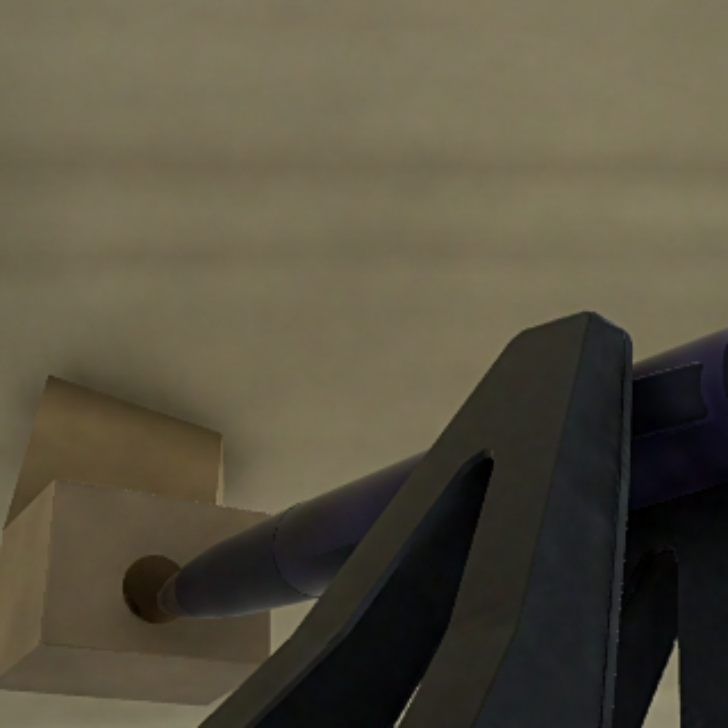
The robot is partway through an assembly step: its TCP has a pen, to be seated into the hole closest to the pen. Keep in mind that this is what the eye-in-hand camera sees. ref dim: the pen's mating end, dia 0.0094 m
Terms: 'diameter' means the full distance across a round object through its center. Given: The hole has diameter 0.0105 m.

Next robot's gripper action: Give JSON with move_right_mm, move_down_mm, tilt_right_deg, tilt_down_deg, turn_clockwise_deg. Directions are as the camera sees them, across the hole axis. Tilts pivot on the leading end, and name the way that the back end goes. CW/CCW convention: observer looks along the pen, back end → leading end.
{"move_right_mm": -2.0, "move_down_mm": -1.3, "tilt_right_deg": -1, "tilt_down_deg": -10, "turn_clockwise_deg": 0}
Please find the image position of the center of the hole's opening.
(156, 589)
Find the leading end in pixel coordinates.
(169, 599)
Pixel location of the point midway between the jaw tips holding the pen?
(653, 374)
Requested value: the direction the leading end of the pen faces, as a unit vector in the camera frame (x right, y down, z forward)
[-0.60, 0.32, 0.73]
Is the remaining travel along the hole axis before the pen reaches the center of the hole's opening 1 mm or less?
Yes
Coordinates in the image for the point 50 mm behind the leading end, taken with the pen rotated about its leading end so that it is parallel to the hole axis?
(333, 476)
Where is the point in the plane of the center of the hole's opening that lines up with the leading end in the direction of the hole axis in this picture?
(167, 600)
